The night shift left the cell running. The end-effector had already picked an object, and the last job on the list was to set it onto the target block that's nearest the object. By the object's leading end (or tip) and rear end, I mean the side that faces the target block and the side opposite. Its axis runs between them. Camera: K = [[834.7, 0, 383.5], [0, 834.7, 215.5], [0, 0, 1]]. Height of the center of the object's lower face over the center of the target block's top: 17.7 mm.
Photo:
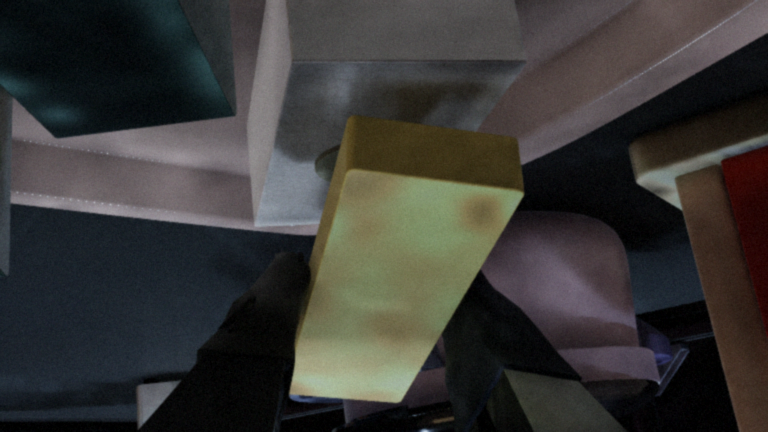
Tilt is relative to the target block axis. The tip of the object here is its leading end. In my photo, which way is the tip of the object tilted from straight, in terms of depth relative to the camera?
Away from the camera
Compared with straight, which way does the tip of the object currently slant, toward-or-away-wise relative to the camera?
Away from the camera
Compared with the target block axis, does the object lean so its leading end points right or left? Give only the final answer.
Right
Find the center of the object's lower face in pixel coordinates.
(379,264)
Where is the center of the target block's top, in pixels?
(367,166)
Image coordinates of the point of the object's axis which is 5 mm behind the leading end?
(380,289)
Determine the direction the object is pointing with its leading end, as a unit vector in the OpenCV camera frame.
[0.00, -0.82, 0.57]
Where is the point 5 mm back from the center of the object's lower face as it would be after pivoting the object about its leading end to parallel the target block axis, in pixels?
(383,292)
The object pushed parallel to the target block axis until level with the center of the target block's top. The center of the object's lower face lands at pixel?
(368,170)
